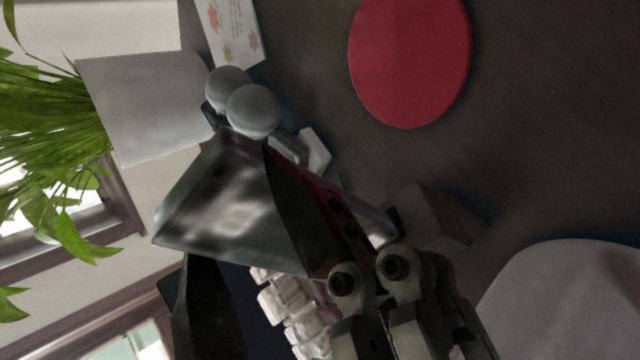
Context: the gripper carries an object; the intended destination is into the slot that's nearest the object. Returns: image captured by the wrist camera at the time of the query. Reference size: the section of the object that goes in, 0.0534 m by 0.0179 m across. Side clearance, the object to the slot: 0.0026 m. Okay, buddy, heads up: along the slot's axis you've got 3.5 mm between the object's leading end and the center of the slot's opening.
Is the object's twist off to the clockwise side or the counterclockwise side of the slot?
counterclockwise
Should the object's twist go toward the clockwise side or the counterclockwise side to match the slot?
clockwise
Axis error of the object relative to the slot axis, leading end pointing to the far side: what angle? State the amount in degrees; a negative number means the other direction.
6
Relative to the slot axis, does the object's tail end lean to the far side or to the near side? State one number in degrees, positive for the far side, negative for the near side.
-6
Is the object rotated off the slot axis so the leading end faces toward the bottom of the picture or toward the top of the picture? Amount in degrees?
Down, 1°
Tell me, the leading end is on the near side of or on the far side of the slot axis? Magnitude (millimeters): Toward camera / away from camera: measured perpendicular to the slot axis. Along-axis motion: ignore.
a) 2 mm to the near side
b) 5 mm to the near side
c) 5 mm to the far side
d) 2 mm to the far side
a
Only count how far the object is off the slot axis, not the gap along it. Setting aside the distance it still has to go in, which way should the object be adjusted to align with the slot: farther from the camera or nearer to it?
Farther
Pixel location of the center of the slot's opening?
(365, 244)
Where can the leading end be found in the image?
(362, 249)
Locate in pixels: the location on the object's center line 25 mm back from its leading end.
(336, 240)
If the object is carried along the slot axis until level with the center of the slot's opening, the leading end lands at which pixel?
(366, 250)
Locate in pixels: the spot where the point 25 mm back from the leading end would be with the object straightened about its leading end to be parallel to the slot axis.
(332, 240)
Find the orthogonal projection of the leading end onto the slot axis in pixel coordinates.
(361, 242)
